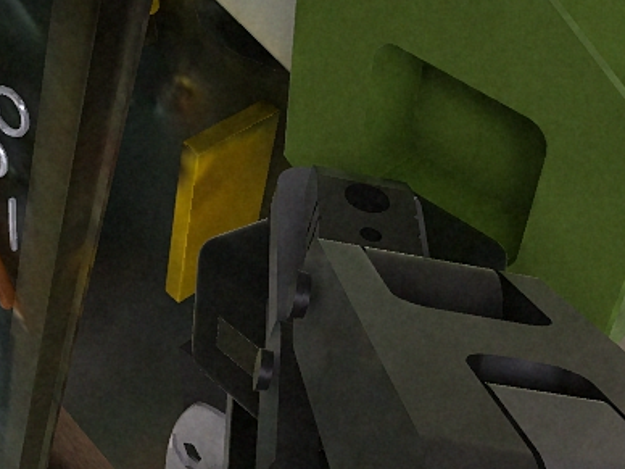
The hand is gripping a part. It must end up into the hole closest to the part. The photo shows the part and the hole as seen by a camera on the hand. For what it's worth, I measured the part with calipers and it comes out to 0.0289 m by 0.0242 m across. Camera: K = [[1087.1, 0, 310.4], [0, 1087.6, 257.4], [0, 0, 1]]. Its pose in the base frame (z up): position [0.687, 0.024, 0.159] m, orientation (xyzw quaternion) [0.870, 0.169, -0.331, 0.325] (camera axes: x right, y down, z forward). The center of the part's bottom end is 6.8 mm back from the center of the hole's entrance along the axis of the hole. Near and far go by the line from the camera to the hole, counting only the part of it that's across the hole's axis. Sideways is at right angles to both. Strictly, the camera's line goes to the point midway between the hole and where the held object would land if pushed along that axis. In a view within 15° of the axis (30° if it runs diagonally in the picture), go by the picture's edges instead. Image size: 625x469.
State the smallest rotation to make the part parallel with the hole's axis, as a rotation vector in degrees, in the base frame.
[8, 6, 0]
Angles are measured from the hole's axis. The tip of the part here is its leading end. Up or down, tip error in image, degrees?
Down 10°
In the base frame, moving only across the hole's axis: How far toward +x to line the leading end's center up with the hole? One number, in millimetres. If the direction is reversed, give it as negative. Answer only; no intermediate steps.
-7.2
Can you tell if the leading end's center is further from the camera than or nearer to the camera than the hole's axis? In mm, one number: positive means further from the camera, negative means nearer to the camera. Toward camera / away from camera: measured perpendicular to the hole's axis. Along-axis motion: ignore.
9.2
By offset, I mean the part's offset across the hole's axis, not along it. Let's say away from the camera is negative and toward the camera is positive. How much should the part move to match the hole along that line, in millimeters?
+9.2 mm
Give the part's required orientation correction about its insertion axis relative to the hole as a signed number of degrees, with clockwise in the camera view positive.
6°
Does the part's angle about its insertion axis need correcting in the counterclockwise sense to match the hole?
No.
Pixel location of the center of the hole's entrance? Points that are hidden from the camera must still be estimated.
[445, 157]
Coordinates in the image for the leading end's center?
[438, 266]
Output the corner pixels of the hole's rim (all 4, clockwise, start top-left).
[376, 34], [552, 131], [511, 277], [357, 178]
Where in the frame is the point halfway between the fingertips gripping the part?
[320, 297]
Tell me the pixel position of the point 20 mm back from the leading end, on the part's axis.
[352, 304]
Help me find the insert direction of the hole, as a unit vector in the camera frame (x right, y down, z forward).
[0.68, -0.45, 0.57]
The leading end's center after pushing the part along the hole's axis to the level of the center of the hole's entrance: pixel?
[463, 248]
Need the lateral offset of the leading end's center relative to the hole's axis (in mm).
17.0
